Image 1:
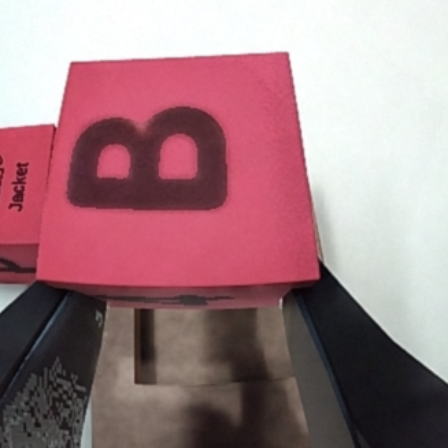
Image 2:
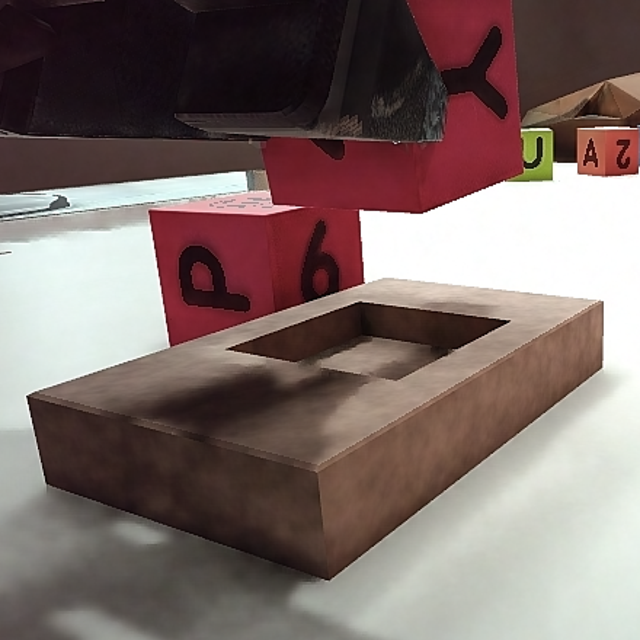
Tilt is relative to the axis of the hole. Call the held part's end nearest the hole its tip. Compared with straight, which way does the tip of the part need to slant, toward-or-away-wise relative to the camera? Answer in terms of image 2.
Toward the camera

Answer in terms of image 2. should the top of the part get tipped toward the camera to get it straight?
no

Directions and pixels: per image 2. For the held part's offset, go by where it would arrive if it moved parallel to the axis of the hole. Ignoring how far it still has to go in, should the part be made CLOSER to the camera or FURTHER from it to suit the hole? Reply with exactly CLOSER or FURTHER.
CLOSER

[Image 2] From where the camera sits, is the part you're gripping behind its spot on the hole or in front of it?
Behind

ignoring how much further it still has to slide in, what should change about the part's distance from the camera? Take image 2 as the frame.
make it closer

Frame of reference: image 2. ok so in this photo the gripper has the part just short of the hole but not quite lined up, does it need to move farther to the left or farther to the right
farther to the left

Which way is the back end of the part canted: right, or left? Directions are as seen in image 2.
It's canted left.

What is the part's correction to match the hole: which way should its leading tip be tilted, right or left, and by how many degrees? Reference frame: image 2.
Left, 4 degrees

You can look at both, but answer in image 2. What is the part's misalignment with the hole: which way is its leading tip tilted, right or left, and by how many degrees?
Right, 4 degrees
